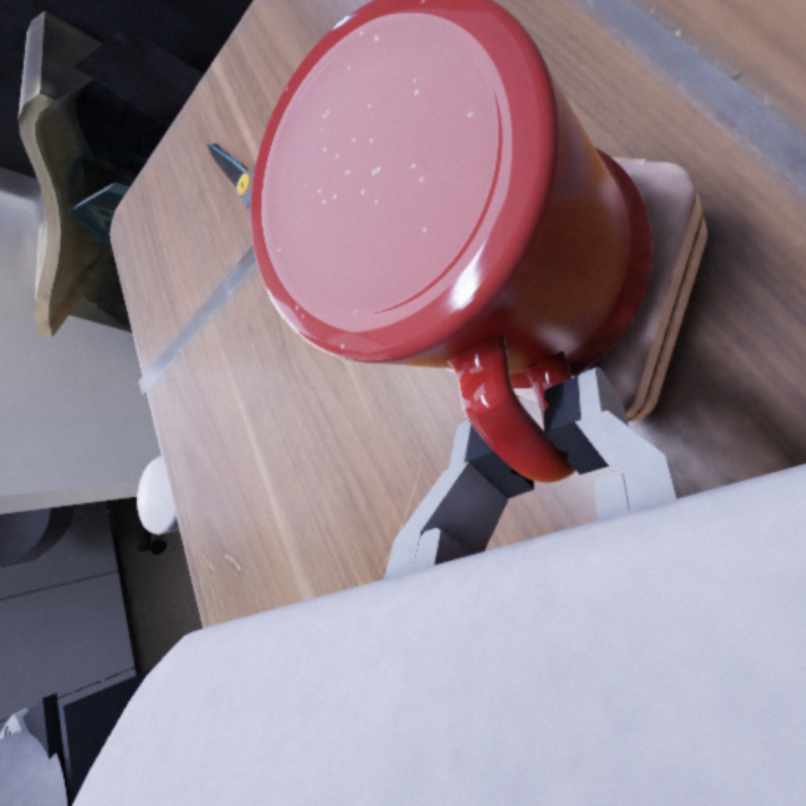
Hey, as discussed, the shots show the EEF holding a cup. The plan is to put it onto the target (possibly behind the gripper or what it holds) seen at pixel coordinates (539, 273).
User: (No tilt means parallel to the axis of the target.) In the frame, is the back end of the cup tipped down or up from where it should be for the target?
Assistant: down

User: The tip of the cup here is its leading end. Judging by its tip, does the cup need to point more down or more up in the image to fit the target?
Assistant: down

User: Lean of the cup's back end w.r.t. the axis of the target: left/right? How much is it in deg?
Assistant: Right, 2.6 deg

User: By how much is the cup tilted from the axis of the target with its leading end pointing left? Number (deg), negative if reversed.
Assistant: 2.6
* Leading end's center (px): [521, 262]
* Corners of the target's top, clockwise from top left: [481, 160], [685, 174], [612, 415], [426, 351]
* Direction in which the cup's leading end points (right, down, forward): [0.43, 0.06, 0.90]
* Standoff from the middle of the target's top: 15.3 mm
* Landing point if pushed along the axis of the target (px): [539, 273]
